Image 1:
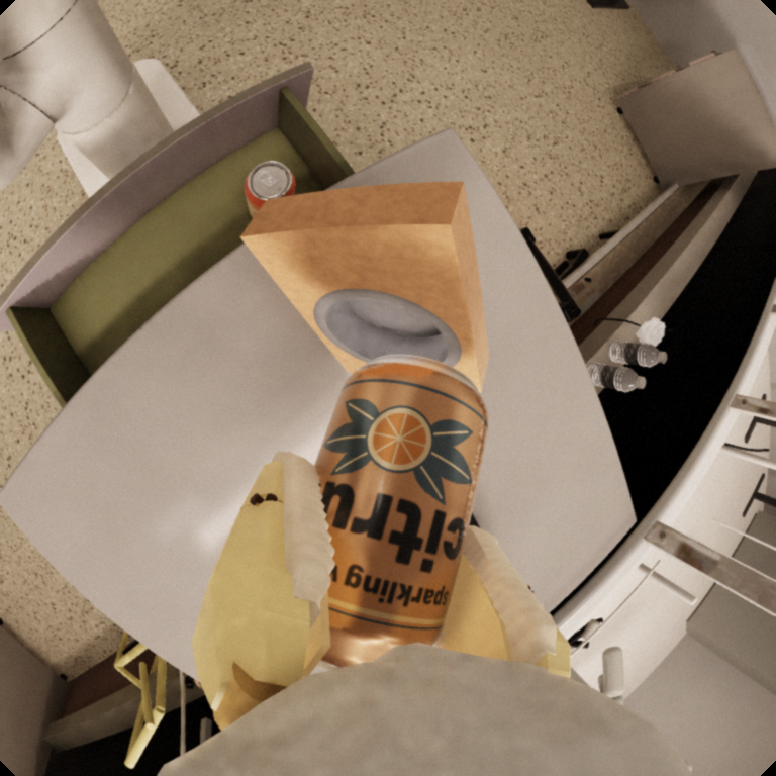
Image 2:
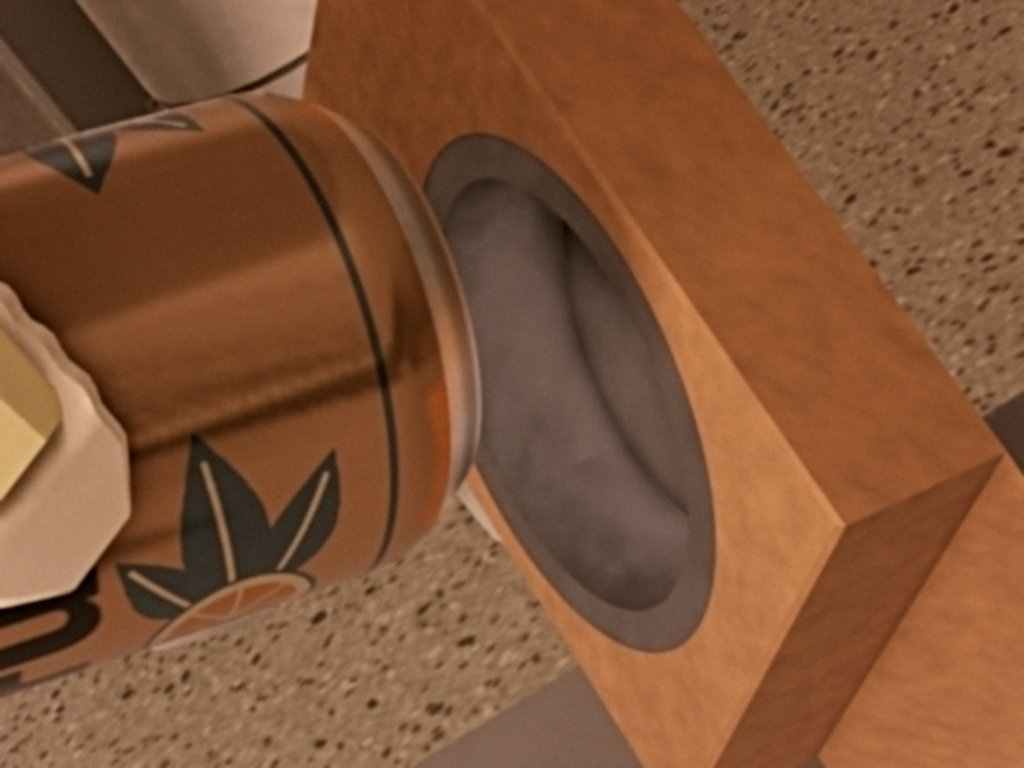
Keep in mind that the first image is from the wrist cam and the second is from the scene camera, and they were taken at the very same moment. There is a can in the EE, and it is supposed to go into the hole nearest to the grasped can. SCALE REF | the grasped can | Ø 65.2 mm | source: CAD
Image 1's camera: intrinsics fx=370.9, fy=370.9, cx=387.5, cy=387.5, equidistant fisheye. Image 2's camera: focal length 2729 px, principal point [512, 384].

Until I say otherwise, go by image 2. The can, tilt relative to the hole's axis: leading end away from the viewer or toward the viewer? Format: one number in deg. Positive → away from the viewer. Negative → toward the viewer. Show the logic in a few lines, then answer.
Leading end at [389, 308]
30 mm back along its center line: [182, 369]
If it were straight, that would be at [187, 387]
The difference has a component of 1.1 px toward the viewer
At about 2.27 px/mm, that's 1.1 / 2.27 = 0.5 mm
Its rear end leans asin(0.5 / 30) = 1° that way, so its leading end points away from the viewer
Answer: 1

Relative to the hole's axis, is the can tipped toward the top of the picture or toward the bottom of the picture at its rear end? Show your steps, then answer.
Leading end at [389, 308]
30 mm back along its center line: [182, 369]
If it were straight, that would be at [187, 387]
The difference has a component of 18.1 px toward the top of the picture
At about 7.76 px/mm, that's 18.1 / 7.76 = 2.3 mm
Its rear end leans asin(2.3 / 30) = 4° that way, so its leading end points toward the bottom of the picture
Answer: Up

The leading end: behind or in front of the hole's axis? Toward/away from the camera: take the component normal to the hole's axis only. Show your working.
Image 2: leading end at [389, 308], hole at [556, 396]
Image 1: leading end at [420, 386], hole at [385, 337]
Let g be the gap along the axis, d the offset away from image 2's camera, and s the offset downward in image 2
s ≈ -20.2 mm
In image 2 it looks 16.1 mm out along the axis: 0.91 g + 0.4 d + 0.01 s = 16.1
In image 1 it looks 22.0 mm across the axis (right is positive): -1.0 d + 0.01 s = 22.0
Solving: g = 27.7 mm, d = -22.2 mm
Answer: In front

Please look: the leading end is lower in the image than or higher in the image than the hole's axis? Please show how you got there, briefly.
Leading end at [389, 308], hole at [556, 396]
Gap along the axis ≈ 27.7 mm
Pushed straight in, it lands at [564, 239]
Its miss has a component of 142.8 px toward the top of the picture
Scale that way ≈ 7.08 px/mm
Offset = 142.8 / 7.08 = 20.2 mm
Answer: Higher
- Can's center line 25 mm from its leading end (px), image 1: [407, 438]
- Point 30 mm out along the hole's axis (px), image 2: [376, 472]
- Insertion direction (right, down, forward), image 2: [0.85, -0.35, 0.39]
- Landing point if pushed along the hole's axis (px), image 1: [435, 334]

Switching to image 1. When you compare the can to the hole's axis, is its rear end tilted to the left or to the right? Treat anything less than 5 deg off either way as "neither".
neither

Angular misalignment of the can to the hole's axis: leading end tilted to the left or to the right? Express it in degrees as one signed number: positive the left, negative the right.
1
